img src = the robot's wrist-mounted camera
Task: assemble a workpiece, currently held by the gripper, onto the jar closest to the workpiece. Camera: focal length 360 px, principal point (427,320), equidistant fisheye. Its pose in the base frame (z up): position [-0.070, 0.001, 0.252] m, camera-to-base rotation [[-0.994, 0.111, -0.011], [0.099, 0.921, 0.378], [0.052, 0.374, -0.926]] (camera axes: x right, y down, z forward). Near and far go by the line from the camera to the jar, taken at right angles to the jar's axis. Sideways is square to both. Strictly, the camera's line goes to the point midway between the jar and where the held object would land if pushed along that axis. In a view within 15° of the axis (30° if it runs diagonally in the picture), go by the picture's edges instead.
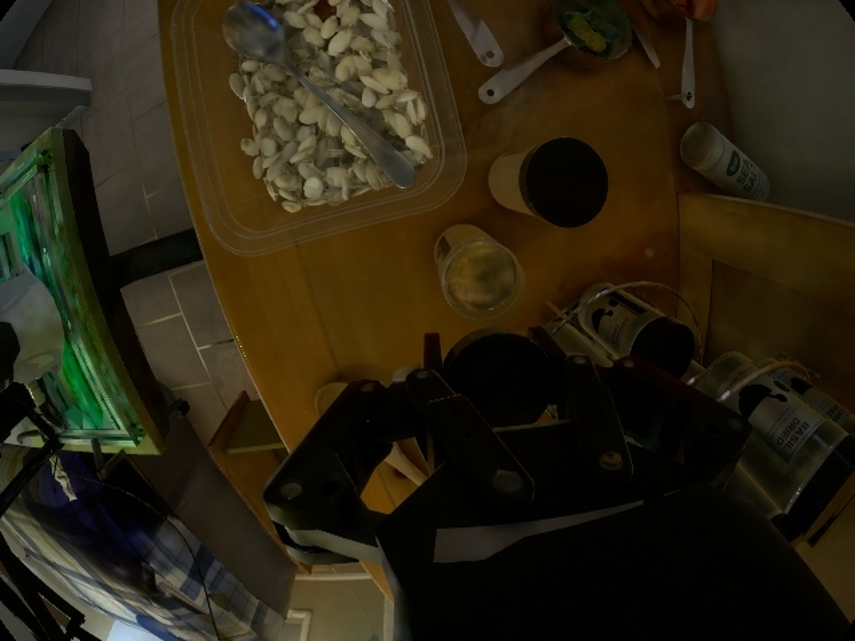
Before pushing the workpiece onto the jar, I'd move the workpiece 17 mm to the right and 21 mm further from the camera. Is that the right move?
No. That move goes the wrong way. Tilt the workpiece's back end 5° to the left and 10° further from the camera, pivoting on its leading end. Shift the workpiece 17 mm to the right and 21 mm nearer to the camera. Then guide it straight on.
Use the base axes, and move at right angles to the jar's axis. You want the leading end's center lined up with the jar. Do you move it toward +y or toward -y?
-y
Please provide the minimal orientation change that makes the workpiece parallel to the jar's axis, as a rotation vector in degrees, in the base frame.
[-11, 1, 0]
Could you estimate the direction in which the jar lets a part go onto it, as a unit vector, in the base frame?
[0.00, 0.00, -1.00]
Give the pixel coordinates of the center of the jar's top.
(487,288)
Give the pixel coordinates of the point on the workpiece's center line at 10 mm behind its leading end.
(498,388)
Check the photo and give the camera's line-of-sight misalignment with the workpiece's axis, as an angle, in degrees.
24°
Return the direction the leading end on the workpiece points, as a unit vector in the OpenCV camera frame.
[-0.05, -0.19, 0.98]
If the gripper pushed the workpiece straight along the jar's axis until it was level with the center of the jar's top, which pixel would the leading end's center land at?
(476,338)
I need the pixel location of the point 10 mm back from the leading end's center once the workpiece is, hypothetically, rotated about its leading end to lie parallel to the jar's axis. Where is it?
(498,392)
